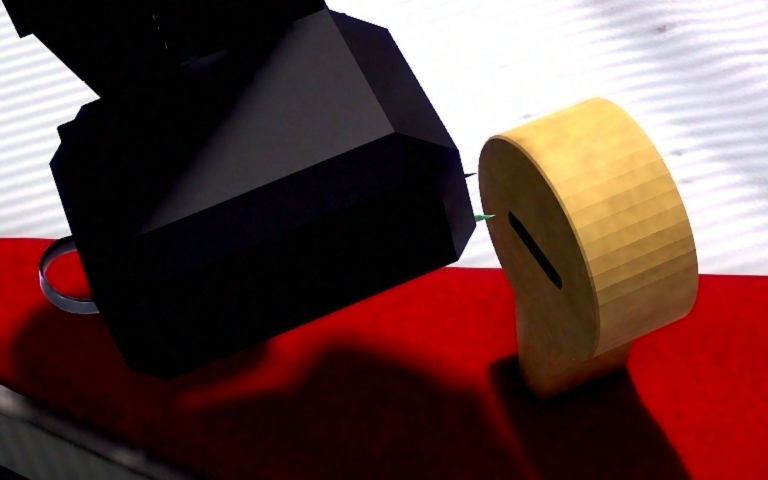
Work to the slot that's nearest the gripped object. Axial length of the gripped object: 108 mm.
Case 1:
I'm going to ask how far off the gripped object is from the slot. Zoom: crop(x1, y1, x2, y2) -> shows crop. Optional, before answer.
crop(370, 80, 660, 370)
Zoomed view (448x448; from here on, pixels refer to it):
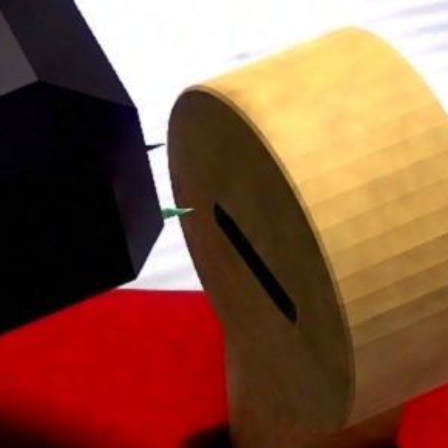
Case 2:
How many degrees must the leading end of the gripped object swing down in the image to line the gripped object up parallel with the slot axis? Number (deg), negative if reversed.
-10
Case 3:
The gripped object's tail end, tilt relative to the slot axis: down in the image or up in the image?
up
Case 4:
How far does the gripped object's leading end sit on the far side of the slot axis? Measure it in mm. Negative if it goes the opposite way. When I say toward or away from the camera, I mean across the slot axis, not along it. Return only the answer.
9.5
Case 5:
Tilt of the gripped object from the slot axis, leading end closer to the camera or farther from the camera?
farther
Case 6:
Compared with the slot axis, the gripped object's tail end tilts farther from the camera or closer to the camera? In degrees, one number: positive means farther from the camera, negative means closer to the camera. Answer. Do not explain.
-2
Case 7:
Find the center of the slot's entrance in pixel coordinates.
(254, 262)
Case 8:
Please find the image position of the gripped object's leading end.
(183, 175)
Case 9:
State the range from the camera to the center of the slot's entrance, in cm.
39.4 cm
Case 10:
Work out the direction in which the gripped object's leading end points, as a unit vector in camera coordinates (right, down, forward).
[0.94, -0.19, 0.29]
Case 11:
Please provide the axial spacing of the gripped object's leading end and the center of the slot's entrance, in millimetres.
1.9
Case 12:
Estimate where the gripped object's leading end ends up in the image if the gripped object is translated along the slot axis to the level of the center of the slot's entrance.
(194, 170)
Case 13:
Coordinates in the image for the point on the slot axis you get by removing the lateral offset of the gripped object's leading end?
(243, 267)
